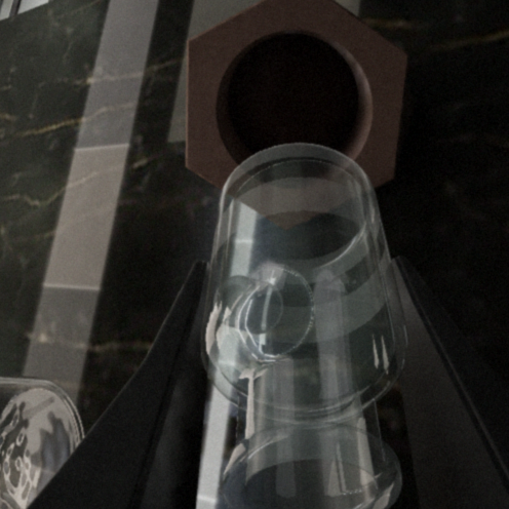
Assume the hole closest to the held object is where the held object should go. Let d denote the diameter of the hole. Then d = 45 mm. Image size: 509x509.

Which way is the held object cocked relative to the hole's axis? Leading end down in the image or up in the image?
up
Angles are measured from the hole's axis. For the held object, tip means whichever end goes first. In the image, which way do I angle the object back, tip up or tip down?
Tip down
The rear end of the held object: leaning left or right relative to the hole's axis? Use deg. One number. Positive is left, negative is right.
-1
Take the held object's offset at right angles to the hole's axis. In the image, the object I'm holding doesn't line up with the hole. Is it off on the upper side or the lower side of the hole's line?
lower
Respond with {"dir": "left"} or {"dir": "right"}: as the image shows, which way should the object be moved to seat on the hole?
{"dir": "left"}
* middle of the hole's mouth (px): [294, 112]
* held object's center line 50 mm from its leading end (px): [304, 347]
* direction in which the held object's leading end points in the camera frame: [-0.01, -0.62, 0.79]
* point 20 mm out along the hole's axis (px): [295, 120]
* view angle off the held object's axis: 37°
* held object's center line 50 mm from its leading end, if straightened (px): [301, 272]
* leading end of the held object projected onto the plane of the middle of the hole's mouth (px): [296, 197]
